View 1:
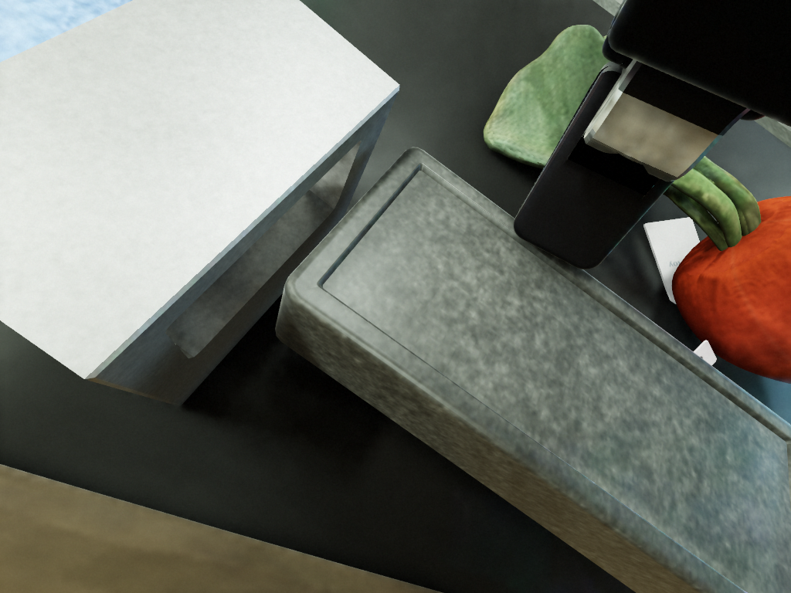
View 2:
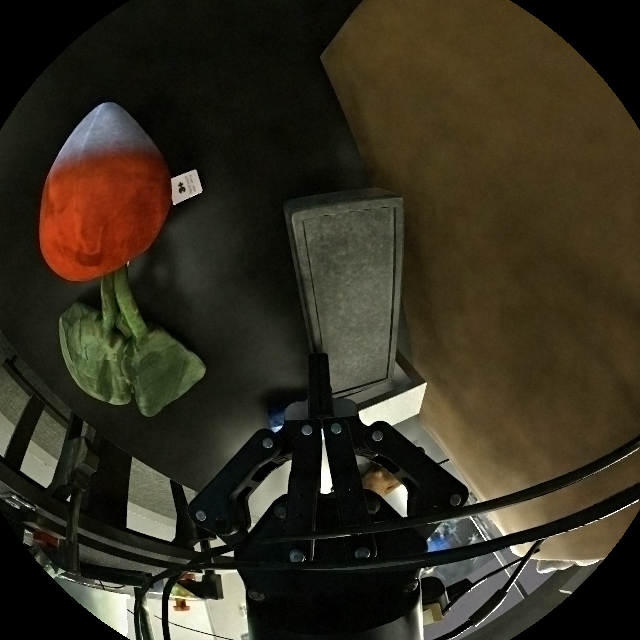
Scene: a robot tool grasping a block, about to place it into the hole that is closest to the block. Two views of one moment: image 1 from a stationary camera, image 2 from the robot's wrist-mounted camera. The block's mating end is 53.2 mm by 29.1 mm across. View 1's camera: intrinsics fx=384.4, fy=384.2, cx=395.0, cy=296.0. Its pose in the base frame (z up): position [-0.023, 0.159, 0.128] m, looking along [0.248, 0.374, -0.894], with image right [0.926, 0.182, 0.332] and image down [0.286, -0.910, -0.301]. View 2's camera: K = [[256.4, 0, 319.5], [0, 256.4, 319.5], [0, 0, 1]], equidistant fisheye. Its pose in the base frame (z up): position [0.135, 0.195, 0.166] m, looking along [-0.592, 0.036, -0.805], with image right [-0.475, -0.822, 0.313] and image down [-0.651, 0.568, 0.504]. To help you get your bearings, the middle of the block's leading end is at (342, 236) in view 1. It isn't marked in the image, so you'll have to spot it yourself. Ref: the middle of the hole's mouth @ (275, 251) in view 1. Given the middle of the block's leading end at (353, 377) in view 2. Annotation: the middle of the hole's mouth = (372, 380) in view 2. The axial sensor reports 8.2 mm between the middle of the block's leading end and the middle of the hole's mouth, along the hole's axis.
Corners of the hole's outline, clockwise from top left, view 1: (163, 331), (362, 137), (335, 208), (191, 361)
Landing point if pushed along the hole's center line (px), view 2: (353, 384)
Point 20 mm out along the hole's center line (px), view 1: (348, 307)
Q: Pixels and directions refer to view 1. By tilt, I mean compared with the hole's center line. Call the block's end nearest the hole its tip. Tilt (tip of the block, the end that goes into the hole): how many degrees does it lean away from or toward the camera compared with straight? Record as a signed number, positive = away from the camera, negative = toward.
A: 2°
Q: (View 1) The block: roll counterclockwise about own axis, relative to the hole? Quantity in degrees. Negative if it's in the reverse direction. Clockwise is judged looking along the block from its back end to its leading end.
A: -5
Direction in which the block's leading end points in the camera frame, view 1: [-0.81, -0.58, -0.04]
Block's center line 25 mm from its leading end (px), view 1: (424, 296)
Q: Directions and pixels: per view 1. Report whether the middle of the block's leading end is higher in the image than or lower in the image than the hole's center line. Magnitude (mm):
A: 12.2 mm higher
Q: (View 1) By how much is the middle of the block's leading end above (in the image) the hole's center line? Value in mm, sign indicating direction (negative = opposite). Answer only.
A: 12.2
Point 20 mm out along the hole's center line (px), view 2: (373, 362)
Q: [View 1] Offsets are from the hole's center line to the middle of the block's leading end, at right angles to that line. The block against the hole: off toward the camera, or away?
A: away
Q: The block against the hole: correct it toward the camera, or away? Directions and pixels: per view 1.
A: toward the camera
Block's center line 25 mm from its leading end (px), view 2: (352, 354)
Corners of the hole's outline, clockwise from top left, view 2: (333, 379), (392, 358), (411, 381), (348, 407)
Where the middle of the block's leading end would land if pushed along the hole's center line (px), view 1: (315, 215)
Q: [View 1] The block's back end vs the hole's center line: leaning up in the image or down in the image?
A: Up
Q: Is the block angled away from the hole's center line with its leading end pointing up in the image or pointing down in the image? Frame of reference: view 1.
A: Down
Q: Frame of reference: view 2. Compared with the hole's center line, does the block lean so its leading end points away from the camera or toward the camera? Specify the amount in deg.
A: 3 degrees away
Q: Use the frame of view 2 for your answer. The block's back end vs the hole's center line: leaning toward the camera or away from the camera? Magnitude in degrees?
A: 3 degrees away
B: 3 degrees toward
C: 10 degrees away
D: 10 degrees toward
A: B
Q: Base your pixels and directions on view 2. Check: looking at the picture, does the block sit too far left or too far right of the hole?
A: Too far left
